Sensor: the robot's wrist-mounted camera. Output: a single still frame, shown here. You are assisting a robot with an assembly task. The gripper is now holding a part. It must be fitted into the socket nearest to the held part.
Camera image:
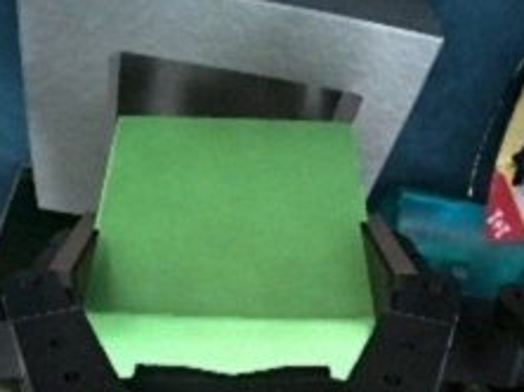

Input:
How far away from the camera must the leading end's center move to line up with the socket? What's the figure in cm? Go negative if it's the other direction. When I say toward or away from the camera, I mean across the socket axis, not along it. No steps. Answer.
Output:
-1.04
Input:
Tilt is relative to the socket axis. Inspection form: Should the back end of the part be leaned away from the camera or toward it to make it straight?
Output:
The back end should be leaned 2° toward the camera.
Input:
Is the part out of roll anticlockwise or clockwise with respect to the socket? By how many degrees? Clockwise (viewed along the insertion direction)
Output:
9 deg anticlockwise
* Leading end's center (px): [232, 182]
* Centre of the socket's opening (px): [220, 151]
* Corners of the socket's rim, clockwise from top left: [107, 49], [365, 92], [307, 227], [104, 198]
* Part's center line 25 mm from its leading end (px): [228, 243]
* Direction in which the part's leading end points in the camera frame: [0.04, -0.72, 0.70]
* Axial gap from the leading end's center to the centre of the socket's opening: 0.35 cm
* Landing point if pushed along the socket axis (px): [233, 174]
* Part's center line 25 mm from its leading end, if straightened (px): [228, 242]
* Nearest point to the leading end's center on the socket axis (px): [219, 159]
